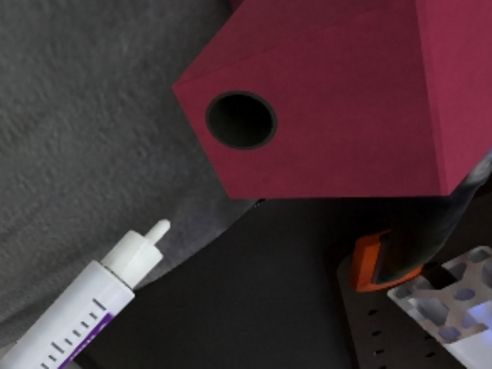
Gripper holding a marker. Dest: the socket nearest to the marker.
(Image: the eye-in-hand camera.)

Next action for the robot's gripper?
Swing the marker's rear end 3 degrees right and 12 degrees towards the camera, pivoting on its leading end. Move the marker 2.6 mm left. Then guide it straight in.
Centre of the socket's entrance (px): [238, 122]
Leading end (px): [167, 221]
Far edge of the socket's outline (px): [223, 141]
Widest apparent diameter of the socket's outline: 64 px
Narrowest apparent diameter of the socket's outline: 52 px
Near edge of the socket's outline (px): [257, 99]
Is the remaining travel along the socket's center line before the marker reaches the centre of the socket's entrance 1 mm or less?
No
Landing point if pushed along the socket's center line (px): [248, 127]
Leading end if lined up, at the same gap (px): [159, 215]
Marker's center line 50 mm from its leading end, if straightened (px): [44, 365]
